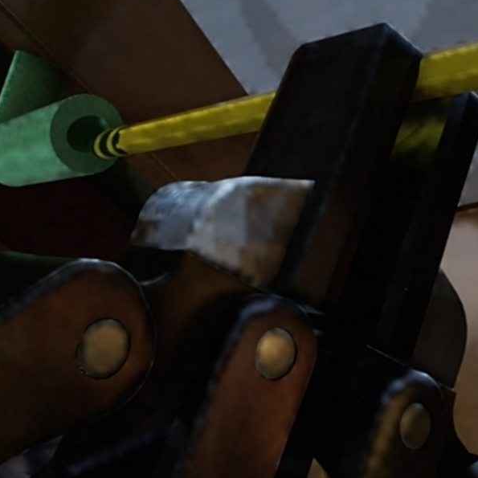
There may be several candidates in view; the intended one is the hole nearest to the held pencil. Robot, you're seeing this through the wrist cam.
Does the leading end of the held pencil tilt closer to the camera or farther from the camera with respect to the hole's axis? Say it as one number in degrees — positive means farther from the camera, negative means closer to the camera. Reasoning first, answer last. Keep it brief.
If it were straight, the held pencil would be seen about 24° from end-on
It's seen about 25° from end-on
Its tail end leans 25 - 24 = 1° farther from the camera, so its leading end points closer to the camera
Final answer: -1
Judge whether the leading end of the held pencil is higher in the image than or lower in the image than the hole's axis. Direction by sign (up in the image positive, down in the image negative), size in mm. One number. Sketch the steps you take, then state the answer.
Leading end at x=105, y=146, hole at x=88, y=133
Gap along the axis ≈ 7.6 mm
Pushed straight in, it lands at x=92, y=148
Its miss has a component of 15.6 px down in the image
Scale that way ≈ 4.28 px/mm
Offset = 15.6 / 4.28 = 3.6 mm
Final answer: -3.6
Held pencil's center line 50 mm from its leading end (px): x=225, y=120
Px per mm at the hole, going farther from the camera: 4.0
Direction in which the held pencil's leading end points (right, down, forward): [-0.59, 0.13, 0.79]
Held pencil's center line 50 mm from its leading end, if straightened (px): x=219, y=120
